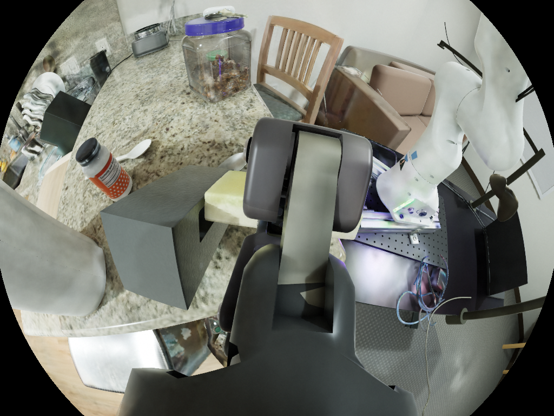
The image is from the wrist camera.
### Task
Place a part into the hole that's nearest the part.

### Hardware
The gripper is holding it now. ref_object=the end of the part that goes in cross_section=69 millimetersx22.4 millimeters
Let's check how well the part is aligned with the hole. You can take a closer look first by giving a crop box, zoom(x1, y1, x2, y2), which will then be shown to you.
zoom(130, 130, 290, 290)
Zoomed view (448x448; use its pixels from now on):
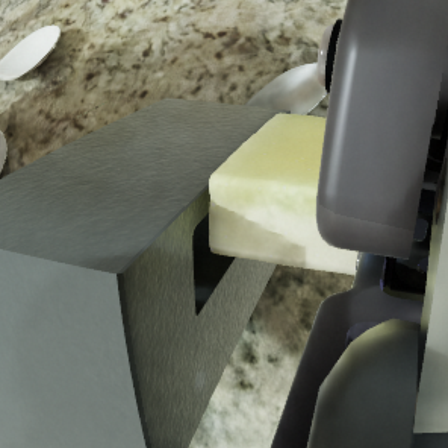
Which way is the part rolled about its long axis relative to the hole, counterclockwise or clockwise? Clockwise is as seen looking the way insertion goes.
Counterclockwise
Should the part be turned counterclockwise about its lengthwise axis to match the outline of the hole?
No
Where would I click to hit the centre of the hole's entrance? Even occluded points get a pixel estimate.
x=235, y=221
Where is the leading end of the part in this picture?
x=244, y=171
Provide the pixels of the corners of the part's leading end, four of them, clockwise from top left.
x=204, y=175, x=273, y=111, x=270, y=168, x=205, y=253
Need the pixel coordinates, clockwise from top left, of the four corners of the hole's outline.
x=267, y=150, x=264, y=215, x=196, y=318, x=192, y=229
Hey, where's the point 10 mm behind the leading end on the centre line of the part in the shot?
x=275, y=175
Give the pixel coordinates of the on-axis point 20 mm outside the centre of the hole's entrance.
x=297, y=230
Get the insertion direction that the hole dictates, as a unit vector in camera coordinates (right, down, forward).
[-0.99, -0.14, -0.04]
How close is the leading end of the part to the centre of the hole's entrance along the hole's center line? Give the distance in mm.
1.1 mm
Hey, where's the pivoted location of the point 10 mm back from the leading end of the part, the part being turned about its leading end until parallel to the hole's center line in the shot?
x=275, y=175
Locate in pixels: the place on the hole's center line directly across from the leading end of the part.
x=239, y=221
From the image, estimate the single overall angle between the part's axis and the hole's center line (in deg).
0 deg
